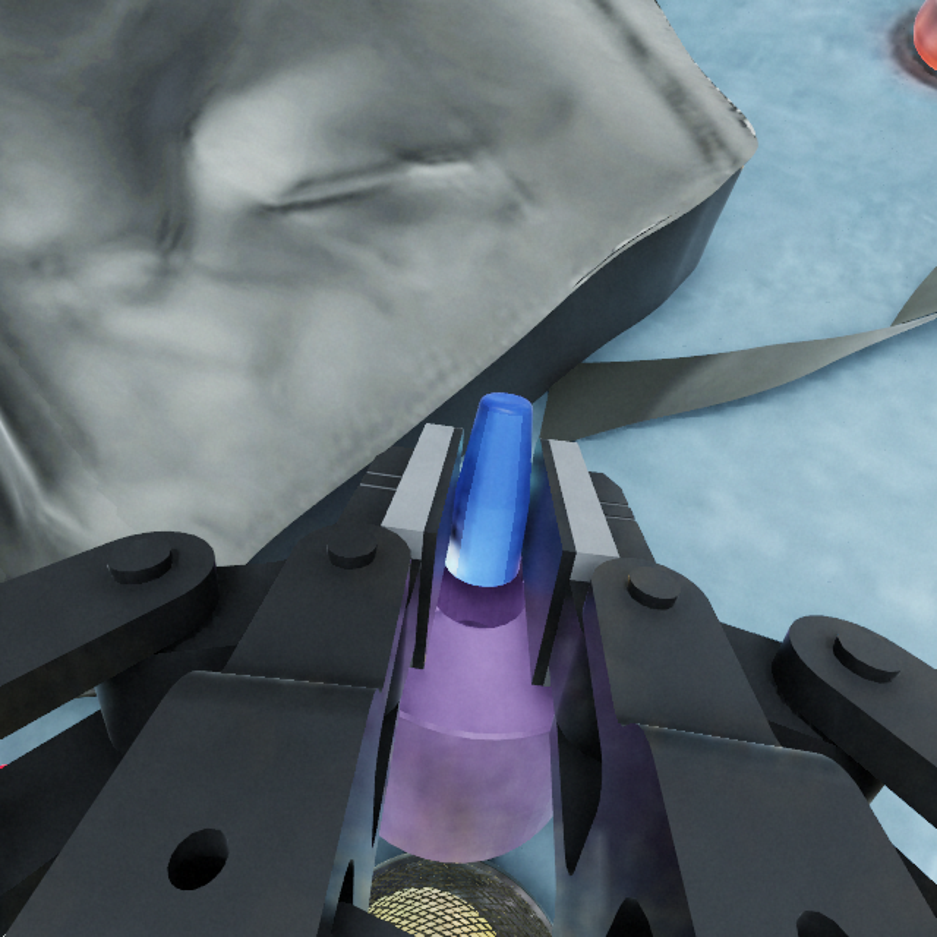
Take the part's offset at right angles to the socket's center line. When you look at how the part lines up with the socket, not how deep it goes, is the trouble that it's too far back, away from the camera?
Yes
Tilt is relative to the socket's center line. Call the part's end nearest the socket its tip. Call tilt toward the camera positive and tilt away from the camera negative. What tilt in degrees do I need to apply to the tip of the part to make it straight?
-8°
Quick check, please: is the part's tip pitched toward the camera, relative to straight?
Yes
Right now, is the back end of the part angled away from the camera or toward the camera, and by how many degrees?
Away from the camera, 8 degrees
